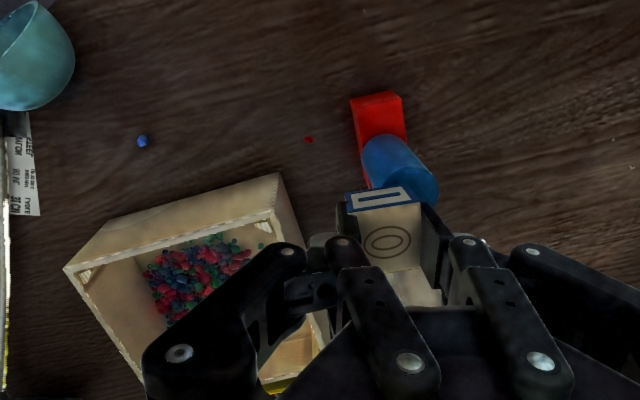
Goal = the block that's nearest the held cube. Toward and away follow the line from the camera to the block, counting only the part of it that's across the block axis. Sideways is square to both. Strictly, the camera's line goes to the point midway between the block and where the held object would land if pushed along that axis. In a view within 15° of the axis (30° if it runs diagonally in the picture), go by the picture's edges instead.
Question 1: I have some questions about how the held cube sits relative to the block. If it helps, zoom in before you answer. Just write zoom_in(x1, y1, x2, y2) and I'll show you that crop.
zoom_in(320, 110, 510, 300)
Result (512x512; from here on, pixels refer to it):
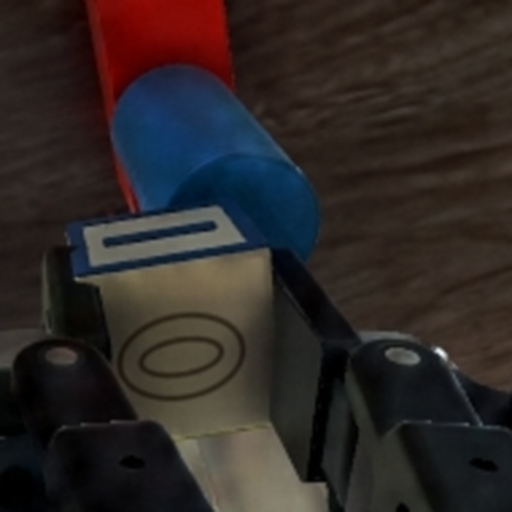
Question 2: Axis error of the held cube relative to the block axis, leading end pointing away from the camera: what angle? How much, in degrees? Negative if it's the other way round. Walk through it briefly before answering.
If it were straight, the held cube would be seen about 30° from end-on
It's seen about 22° from end-on
Its tail end leans 30 - 22 = 8° toward the camera, so its leading end points away from the camera
Answer: 8
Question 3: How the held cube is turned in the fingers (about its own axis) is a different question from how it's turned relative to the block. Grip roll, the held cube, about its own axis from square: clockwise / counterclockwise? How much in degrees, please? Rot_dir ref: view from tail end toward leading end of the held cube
9° counterclockwise
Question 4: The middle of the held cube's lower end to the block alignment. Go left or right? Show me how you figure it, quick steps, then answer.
Leading end at [156, 290], block at [240, 231]
Gap along the axis ≈ 4.4 mm
Pushed straight on, it lands at [151, 279]
Its miss has a component of 101.1 px left
Scale that way ≈ 5.59 px/mm
Offset = 101.1 / 5.59 = 18.1 mm
Answer: Right
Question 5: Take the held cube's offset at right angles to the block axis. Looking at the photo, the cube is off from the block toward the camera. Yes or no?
No
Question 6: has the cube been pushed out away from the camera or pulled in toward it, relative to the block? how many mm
pushed out away from the camera, 0.9 mm
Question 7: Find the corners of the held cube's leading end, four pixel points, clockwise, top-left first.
[64, 220], [232, 196], [244, 358], [84, 380]
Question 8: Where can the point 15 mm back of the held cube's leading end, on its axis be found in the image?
[170, 322]
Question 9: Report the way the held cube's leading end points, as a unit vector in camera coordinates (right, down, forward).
[-0.02, -0.30, 0.95]
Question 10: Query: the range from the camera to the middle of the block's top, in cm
19.1 cm
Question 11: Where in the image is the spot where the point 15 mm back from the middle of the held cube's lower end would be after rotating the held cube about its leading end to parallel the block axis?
[173, 333]
